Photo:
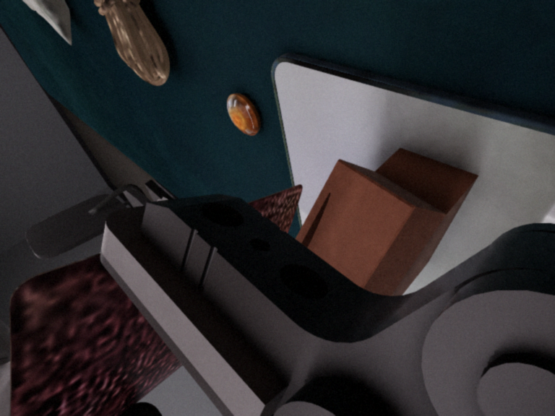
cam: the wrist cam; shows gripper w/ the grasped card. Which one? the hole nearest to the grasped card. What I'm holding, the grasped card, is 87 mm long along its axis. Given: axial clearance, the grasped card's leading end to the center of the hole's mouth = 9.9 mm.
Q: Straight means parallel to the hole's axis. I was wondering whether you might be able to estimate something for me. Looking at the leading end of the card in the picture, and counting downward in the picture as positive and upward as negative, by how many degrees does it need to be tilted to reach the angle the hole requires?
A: +19.0°

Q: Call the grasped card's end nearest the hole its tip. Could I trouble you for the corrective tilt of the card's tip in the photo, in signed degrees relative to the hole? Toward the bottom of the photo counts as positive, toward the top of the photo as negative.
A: +19.0°

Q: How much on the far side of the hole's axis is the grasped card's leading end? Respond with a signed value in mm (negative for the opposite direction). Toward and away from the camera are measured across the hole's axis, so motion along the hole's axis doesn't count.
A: 1

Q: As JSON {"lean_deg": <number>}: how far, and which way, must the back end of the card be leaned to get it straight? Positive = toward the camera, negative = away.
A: {"lean_deg": -13.5}

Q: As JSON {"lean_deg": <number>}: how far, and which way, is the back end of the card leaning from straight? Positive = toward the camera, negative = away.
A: {"lean_deg": 13.5}
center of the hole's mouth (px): x=296, y=259
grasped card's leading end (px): x=277, y=252
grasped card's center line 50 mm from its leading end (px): x=179, y=314
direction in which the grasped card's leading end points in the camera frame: [0.49, -0.21, 0.85]
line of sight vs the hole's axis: 41.4°
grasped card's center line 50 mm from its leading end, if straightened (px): x=147, y=248
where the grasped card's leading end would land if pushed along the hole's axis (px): x=295, y=252
